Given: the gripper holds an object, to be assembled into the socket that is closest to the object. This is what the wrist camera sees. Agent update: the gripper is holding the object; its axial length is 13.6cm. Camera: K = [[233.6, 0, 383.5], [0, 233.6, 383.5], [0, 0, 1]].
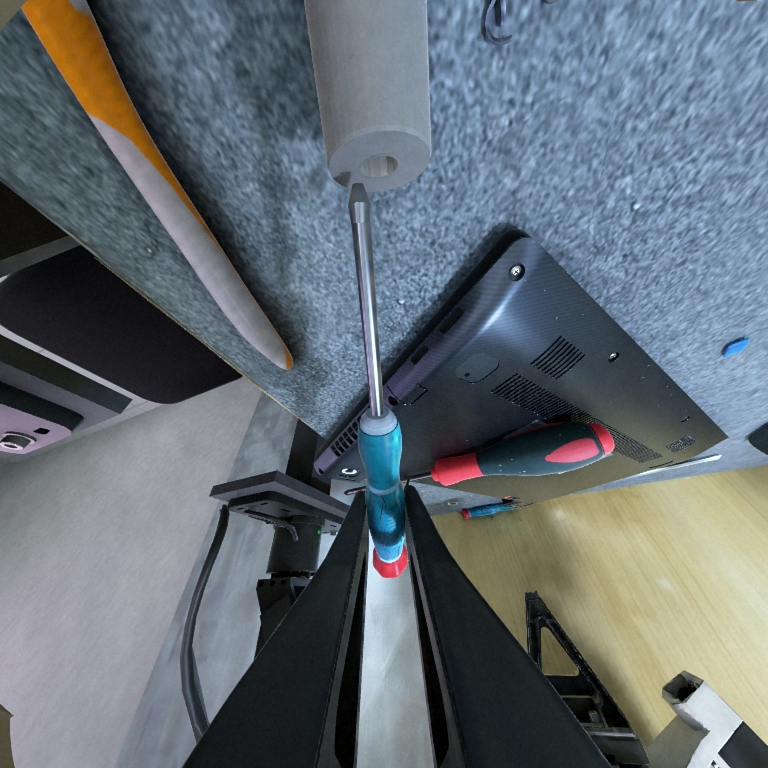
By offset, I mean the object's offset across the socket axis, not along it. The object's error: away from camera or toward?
Toward the camera.

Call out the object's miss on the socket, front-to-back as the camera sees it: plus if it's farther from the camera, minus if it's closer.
-2.0 mm

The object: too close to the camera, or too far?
Too close

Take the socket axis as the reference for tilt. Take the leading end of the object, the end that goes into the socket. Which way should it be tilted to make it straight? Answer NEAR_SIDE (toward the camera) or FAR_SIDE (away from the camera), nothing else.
FAR_SIDE

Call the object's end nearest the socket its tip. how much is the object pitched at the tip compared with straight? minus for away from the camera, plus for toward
+11°

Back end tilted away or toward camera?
away

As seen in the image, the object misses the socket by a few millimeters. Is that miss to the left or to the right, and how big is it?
To the left, 4.3 mm
